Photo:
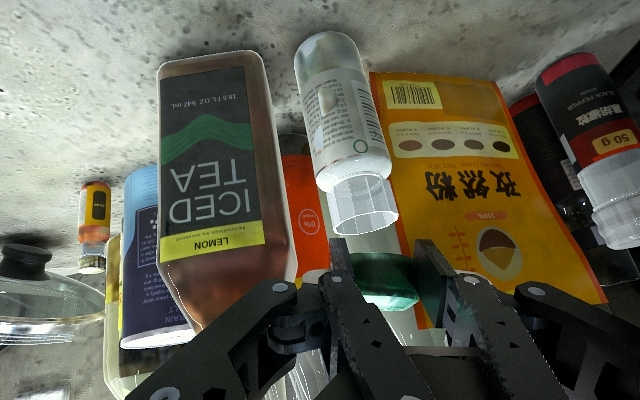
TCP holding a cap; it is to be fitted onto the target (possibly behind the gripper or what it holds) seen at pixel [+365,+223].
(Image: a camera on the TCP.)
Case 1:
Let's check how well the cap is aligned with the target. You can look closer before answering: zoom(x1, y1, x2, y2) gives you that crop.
zoom(290, 210, 430, 350)
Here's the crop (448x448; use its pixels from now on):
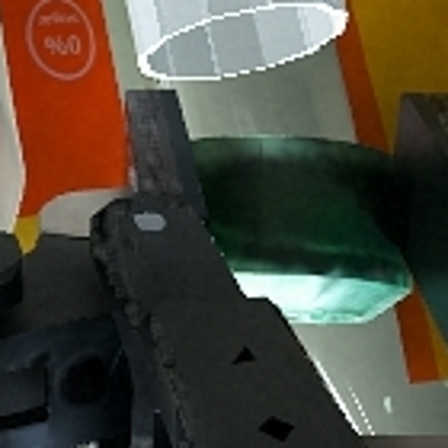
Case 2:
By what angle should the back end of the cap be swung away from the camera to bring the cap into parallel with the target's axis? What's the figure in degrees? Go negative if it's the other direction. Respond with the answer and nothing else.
-1
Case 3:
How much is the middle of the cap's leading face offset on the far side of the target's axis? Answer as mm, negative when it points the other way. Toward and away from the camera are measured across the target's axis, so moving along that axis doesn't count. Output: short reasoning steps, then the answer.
Leading end at (270, 160), target at (241, 44)
Gap along the axis ≈ 18.2 mm
Pushed straight on, it lands at (243, 49)
Its miss has a component of 4.9 px farther from the camera
Scale that way ≈ 1.85 px/mm
Offset = 4.9 / 1.85 = 2.6 mm
So: 2.6
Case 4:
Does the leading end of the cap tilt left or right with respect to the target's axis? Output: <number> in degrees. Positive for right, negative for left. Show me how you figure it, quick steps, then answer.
Leading end at (270, 160)
20 mm back along its center line: (271, 295)
If it were straight, that would be at (302, 292)
The difference has a component of 30.4 px left
At about 6.83 px/mm, that's 30.4 / 6.83 = 4.5 mm
Its back end leans asin(4.5 / 20) = 13° that way, so its leading end points right
So: 13
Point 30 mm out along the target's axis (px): (287, 234)
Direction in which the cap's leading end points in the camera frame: [0.04, -0.94, 0.33]
